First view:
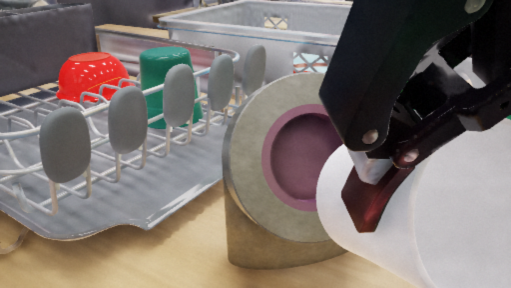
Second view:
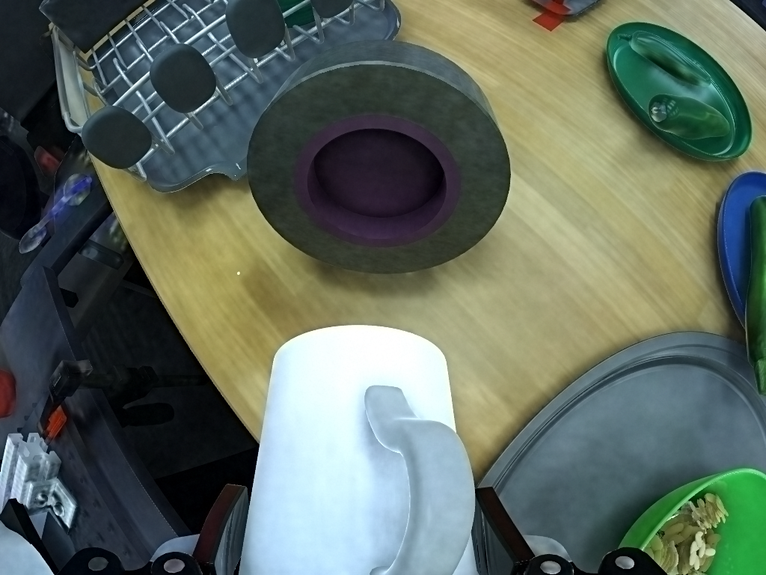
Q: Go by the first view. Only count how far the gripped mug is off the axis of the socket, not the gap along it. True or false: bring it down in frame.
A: False
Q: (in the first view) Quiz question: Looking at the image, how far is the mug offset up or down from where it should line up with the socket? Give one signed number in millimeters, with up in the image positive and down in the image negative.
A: -17.0 mm
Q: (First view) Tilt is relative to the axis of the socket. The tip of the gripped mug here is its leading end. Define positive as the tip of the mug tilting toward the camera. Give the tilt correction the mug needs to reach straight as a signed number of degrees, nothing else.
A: -5
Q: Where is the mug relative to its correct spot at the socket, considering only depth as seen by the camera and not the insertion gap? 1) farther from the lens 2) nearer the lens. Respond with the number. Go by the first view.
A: 1
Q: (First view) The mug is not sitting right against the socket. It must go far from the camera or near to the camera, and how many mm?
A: Near to the camera, by 3.3 mm.
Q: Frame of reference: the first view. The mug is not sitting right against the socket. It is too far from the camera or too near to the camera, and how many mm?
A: Too far from the camera, by 3.3 mm.
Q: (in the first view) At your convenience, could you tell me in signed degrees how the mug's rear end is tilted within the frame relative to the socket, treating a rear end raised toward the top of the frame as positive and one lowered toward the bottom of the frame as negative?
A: +2°
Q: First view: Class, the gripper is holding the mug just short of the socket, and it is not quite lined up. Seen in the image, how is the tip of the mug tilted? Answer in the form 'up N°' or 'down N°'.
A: down 2°
